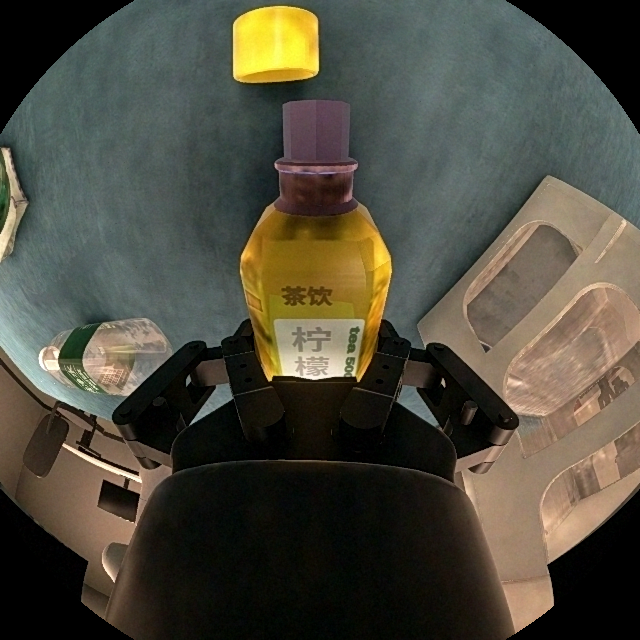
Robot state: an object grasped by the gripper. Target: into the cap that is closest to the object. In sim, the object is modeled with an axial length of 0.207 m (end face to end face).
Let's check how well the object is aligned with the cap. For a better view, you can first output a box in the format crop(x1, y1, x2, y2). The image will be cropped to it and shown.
crop(200, 0, 480, 280)
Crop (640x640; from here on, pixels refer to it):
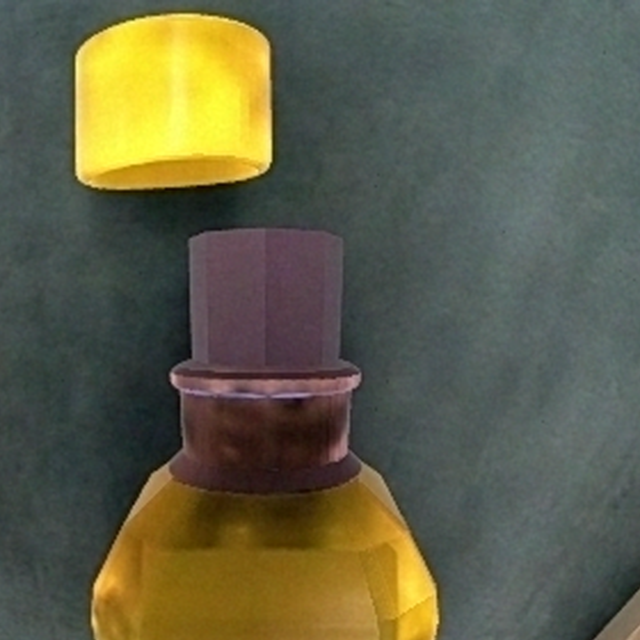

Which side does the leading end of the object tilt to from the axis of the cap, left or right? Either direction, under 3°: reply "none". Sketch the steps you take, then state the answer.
Leading end at (266, 235)
50 mm back along its center line: (265, 506)
If it were straight, that would be at (266, 505)
The difference has a component of 1.3 px left
At about 5.37 px/mm, that's 1.3 / 5.37 = 0.2 mm
Its back end leans asin(0.2 / 50) = 0° that way
So: none

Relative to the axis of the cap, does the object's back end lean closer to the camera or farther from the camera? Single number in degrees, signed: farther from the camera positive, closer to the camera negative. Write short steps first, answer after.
If it were straight, the object would be seen about 86° from end-on
It's seen about 85° from end-on
Its back end leans 86 - 85 = 1° closer to the camera, so its leading end points farther from the camera
So: -1
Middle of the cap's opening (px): (173, 174)
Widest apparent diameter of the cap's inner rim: 167 px
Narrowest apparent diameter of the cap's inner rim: 27 px
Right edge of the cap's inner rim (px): (258, 171)
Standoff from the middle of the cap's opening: 11.3 mm
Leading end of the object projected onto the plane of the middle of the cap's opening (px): (266, 172)
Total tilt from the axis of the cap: 1°
